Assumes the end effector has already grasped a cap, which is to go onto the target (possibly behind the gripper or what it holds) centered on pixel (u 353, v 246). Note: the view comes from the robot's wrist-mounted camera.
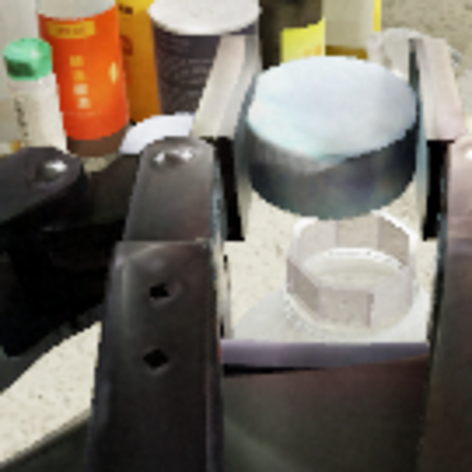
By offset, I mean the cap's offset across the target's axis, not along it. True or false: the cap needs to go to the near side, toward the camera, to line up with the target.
True
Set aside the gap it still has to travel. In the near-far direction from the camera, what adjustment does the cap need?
Move it nearer the camera.
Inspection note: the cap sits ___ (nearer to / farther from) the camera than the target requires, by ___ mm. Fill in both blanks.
Farther from, 2 mm
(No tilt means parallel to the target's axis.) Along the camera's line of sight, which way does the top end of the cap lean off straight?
Toward the camera
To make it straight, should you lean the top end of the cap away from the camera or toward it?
away
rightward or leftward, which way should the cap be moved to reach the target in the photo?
rightward
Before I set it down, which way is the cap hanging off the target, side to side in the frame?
Left
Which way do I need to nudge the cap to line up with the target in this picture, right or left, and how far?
Right, 5 mm
